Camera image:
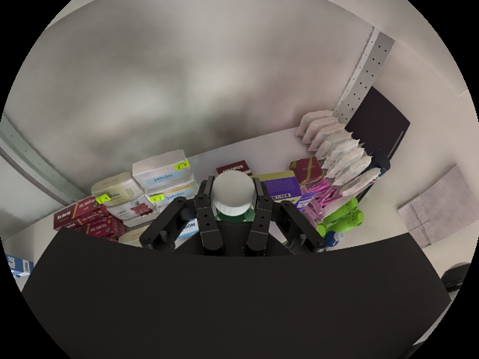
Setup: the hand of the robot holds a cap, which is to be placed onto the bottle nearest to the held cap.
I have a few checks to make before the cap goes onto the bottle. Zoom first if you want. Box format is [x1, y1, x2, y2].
[190, 150, 290, 250]
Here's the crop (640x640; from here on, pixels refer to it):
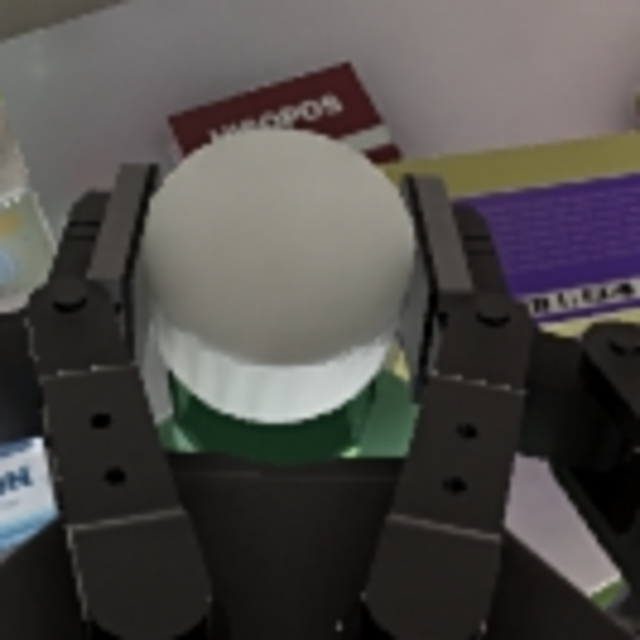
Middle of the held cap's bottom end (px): (273, 311)
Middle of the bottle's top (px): (272, 384)
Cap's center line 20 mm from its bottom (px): (278, 272)
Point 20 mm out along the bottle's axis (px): (276, 346)
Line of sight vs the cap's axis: 18°
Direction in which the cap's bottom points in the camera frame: [-0.08, 0.42, 0.90]

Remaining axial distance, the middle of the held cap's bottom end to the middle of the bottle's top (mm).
Can't tell exactly from this far: roughly 0 to 18 mm. A closer look would settle it.
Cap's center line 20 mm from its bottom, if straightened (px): (278, 264)
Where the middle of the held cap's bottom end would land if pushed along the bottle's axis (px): (272, 319)

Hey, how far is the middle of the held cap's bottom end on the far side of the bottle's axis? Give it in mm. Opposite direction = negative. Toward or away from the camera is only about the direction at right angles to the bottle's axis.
12.5

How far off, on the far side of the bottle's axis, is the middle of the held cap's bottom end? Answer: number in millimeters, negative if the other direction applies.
12.5
